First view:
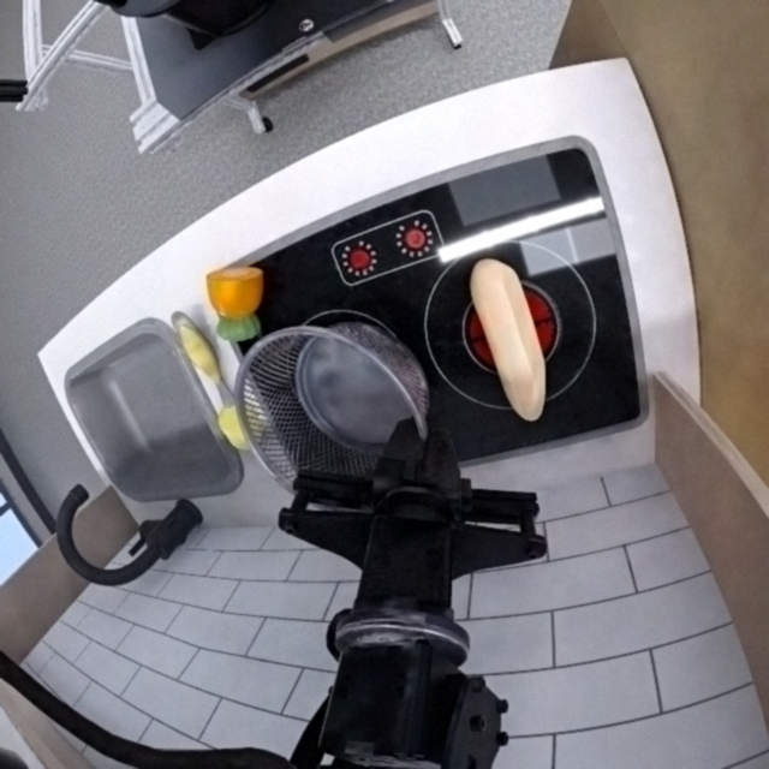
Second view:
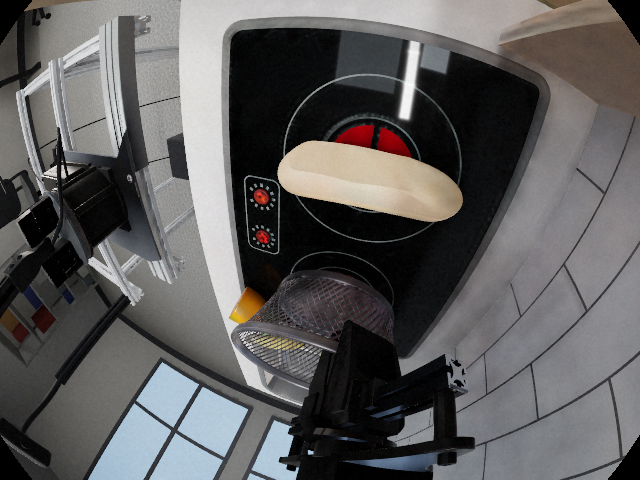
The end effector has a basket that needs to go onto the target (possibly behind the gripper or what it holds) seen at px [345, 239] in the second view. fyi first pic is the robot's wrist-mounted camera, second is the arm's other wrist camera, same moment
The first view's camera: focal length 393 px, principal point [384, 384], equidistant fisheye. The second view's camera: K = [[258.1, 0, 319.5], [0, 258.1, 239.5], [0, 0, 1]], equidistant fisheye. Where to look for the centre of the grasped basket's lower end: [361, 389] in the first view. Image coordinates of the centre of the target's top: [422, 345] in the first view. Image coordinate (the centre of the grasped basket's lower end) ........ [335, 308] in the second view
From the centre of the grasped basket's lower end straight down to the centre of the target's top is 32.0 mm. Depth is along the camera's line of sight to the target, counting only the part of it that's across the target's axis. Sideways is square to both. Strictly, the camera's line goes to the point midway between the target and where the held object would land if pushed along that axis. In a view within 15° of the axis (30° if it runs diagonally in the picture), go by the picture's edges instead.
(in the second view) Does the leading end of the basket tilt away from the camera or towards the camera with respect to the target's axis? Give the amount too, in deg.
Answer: Towards, 8 degrees
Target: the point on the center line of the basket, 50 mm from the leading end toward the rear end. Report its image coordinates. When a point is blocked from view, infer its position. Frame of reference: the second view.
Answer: [311, 373]
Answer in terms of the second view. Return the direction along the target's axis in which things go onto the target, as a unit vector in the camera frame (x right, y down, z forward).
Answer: [0.30, -0.57, 0.76]
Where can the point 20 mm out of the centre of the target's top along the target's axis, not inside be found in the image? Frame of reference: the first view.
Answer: [418, 356]
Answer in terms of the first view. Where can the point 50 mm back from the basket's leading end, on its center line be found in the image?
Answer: [321, 433]
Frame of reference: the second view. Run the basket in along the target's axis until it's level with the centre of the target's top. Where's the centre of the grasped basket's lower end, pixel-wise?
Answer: [345, 278]
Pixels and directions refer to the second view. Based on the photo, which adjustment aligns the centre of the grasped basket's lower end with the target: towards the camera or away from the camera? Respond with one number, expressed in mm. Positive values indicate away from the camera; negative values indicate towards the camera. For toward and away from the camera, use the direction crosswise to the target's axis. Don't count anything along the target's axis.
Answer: -35.8
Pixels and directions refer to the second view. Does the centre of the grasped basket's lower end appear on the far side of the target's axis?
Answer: Yes
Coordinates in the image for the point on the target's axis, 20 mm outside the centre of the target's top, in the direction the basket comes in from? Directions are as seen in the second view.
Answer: [338, 257]
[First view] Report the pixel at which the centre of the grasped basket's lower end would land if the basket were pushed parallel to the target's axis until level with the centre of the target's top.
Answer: [374, 369]
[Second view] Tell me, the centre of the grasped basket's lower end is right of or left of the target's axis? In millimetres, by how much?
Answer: Right, 10.0 mm
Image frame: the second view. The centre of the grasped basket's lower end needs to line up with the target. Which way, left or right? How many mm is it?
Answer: Left, 10.0 mm
